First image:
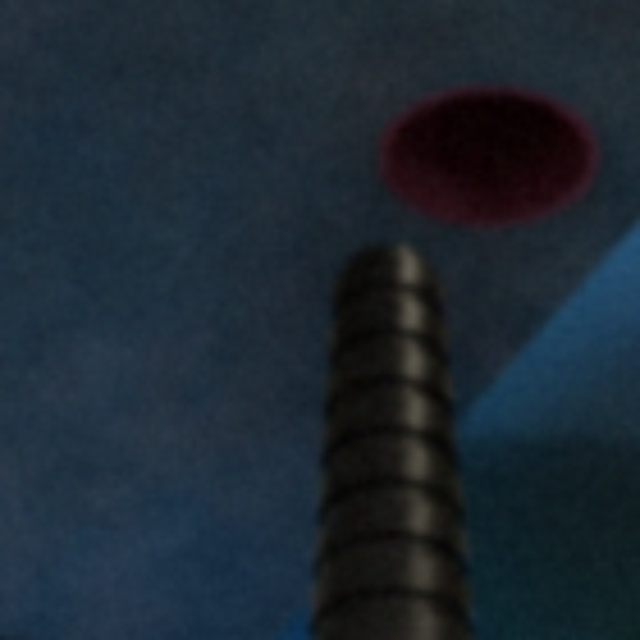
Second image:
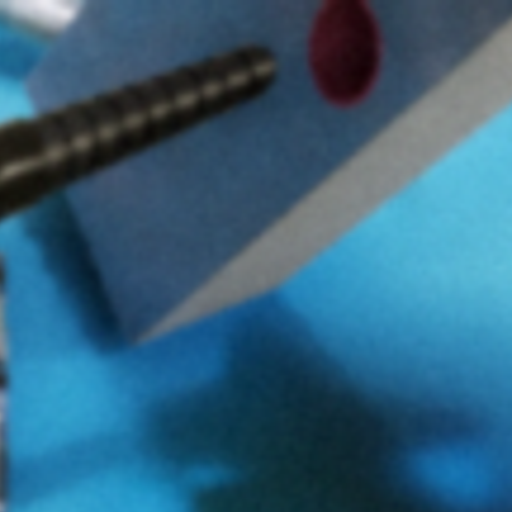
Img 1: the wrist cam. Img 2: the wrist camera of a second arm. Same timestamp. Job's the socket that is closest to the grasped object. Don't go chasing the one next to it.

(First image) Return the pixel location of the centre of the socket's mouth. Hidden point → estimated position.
(488, 158)
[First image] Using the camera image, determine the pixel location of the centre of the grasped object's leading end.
(386, 268)
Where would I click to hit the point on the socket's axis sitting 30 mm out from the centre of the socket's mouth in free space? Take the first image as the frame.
(498, 527)
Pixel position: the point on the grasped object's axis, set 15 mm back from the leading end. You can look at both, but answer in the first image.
(389, 451)
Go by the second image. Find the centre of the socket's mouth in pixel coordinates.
(344, 51)
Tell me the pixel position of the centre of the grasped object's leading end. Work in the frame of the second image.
(263, 67)
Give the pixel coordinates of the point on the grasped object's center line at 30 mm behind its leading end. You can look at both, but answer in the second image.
(65, 146)
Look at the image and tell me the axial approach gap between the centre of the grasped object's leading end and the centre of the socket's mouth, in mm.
6 mm
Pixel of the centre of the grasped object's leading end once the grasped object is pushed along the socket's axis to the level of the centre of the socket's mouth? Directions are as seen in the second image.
(304, 51)
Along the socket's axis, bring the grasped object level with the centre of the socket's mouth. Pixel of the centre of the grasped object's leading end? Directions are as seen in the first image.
(386, 198)
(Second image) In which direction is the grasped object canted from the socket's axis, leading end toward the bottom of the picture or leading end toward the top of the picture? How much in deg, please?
Up, 0.8°
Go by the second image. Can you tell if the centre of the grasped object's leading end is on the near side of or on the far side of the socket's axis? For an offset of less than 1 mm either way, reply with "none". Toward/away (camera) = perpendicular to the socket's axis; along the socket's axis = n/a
Far side
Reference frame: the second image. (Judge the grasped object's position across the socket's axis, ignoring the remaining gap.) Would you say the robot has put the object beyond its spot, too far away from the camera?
Yes
